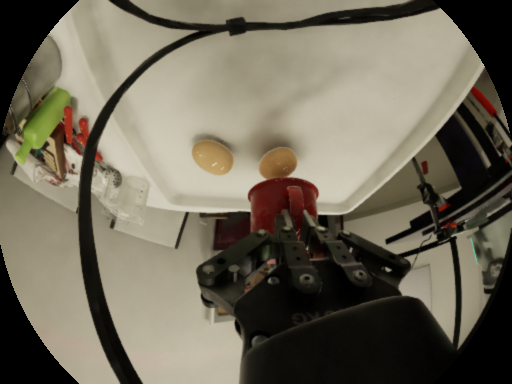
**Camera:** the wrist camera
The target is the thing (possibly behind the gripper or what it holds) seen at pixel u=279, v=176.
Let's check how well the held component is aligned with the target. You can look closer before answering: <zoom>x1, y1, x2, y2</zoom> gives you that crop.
<zoom>220, 140, 330, 250</zoom>
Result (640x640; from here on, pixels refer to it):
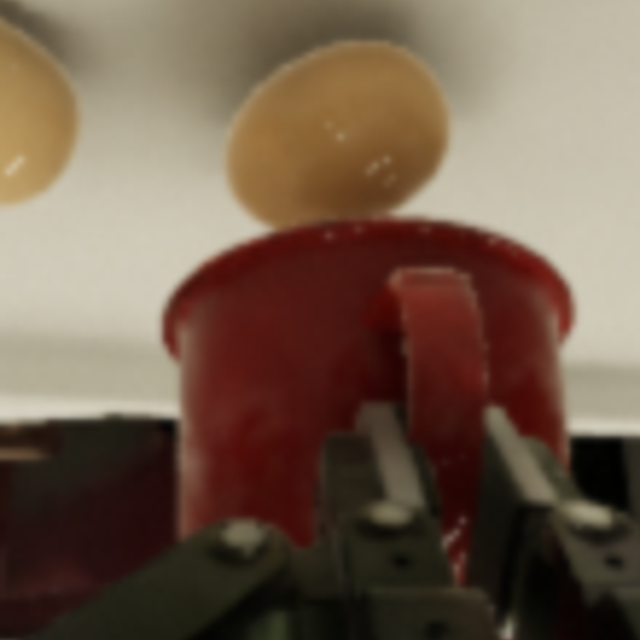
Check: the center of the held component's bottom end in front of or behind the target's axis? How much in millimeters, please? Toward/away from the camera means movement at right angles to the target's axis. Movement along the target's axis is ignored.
Can't tell exactly from this view: somewhere between 4.0 mm in front and 8.0 mm behind. A closer look or another angle would help.
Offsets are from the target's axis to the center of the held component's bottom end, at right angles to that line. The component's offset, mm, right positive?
3.0 mm
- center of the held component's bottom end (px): (366, 322)
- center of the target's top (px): (347, 211)
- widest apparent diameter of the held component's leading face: 404 px
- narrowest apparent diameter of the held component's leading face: 189 px
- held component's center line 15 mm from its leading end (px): (369, 383)
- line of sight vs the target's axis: 57 degrees
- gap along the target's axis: 28.6 mm
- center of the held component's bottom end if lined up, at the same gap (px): (353, 319)
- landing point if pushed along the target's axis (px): (360, 214)
